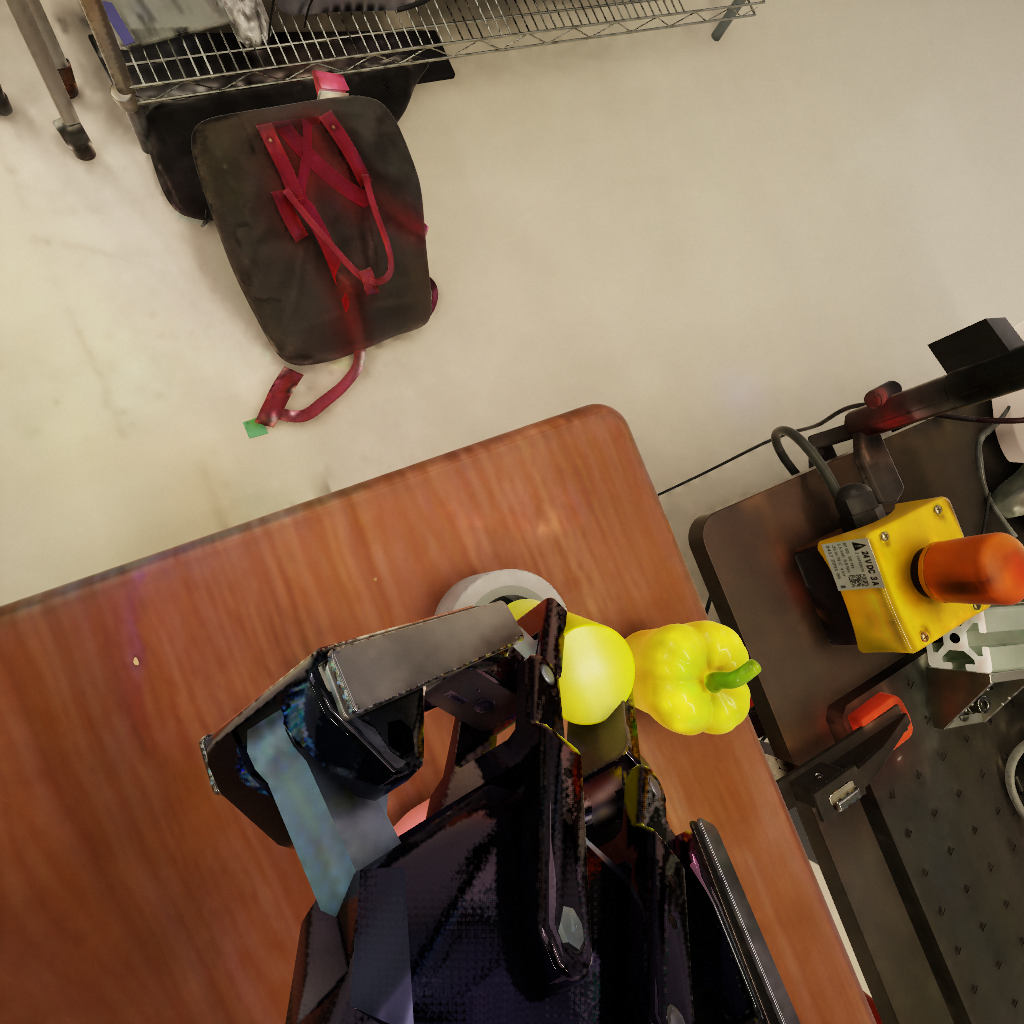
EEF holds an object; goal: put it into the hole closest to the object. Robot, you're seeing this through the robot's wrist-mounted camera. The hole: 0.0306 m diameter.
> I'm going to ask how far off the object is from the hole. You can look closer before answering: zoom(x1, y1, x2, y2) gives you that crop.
zoom(410, 510, 580, 680)
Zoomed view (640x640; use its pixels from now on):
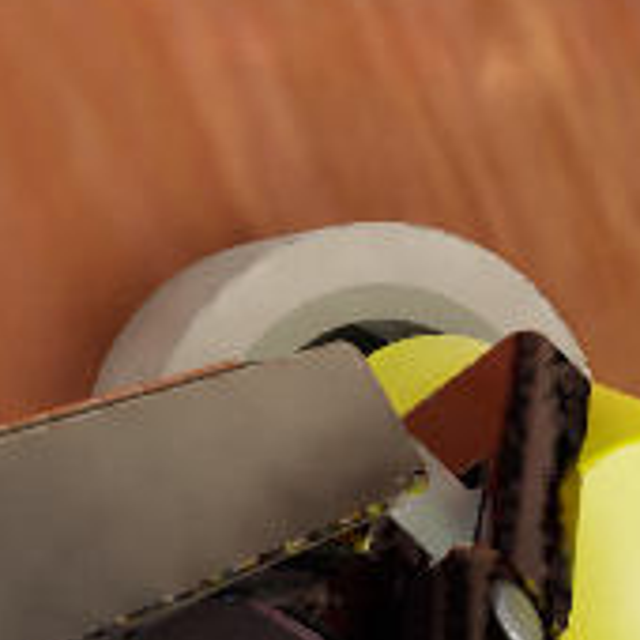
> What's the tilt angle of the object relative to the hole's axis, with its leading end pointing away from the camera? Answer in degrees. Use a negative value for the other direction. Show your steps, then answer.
If it were straight, the object would be seen about 19° from end-on
It's seen about 22° from end-on
Its rear end leans 22 - 19 = 3° farther from the camera, so its leading end points closer to the camera
=> -3
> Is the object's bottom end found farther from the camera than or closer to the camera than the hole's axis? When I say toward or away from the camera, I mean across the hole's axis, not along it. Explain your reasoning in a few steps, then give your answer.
Leading end at (435, 477), hole at (384, 464)
Gap along the axis ≈ 7.6 mm
Pushed straight in, it lands at (412, 473)
Its miss has a component of 28.9 px farther from the camera
Scale that way ≈ 9.02 px/mm
Offset = 28.9 / 9.02 = 3.2 mm
=> Farther
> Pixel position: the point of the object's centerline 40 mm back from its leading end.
(587, 563)
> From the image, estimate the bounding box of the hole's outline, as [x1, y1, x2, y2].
[244, 320, 520, 613]
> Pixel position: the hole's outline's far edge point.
(519, 488)
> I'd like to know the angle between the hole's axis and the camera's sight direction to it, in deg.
17°
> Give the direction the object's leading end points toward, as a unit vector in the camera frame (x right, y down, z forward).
[-0.30, 0.02, 0.95]
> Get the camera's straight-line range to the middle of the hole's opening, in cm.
23.4 cm
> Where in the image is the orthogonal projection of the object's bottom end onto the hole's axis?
(406, 468)
